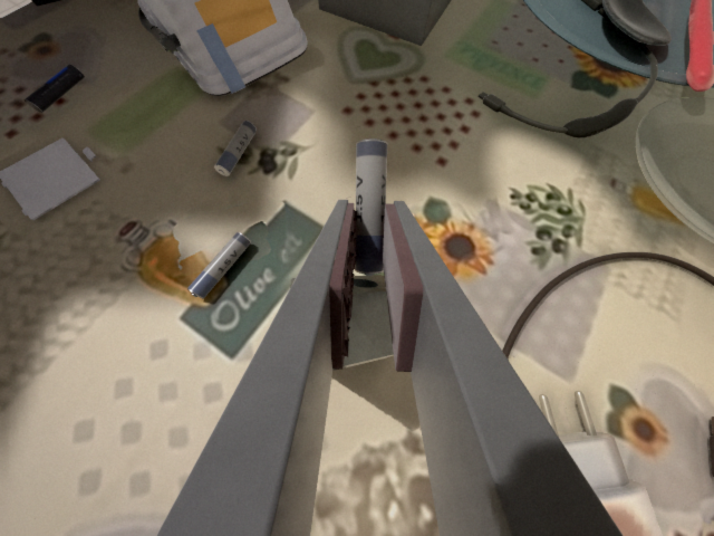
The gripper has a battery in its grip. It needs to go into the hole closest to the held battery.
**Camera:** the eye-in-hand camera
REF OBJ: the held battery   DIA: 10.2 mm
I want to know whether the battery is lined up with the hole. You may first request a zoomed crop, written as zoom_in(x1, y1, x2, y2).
zoom_in(270, 130, 440, 300)
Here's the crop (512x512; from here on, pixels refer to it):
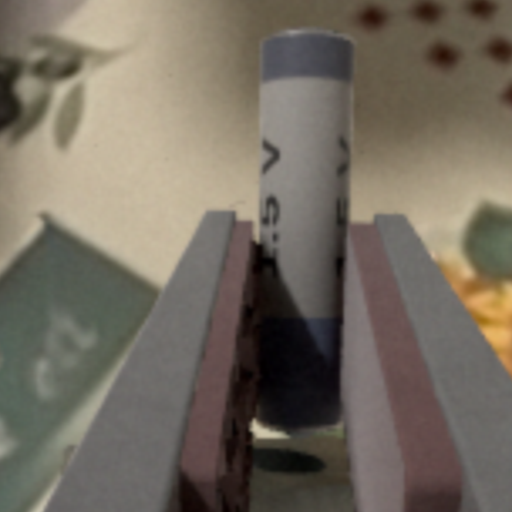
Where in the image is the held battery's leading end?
(299, 435)
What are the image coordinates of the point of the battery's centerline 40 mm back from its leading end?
(307, 78)
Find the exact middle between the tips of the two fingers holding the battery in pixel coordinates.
(301, 301)
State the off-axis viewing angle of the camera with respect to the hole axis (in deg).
75.2°
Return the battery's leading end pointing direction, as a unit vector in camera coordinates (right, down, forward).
[-0.01, 0.98, 0.19]
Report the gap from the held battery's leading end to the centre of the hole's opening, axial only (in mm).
3.4 mm
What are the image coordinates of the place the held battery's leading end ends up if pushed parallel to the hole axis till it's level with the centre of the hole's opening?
(296, 462)
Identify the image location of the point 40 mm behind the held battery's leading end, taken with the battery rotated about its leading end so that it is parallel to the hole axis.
(341, 79)
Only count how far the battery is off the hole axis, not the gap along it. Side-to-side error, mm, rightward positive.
2.0 mm
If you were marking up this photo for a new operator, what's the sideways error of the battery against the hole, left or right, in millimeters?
Right, 2.0 mm
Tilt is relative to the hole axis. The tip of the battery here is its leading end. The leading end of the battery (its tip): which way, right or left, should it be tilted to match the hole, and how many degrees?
Left, 5.4°
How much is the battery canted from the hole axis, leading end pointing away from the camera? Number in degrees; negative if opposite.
-0.9
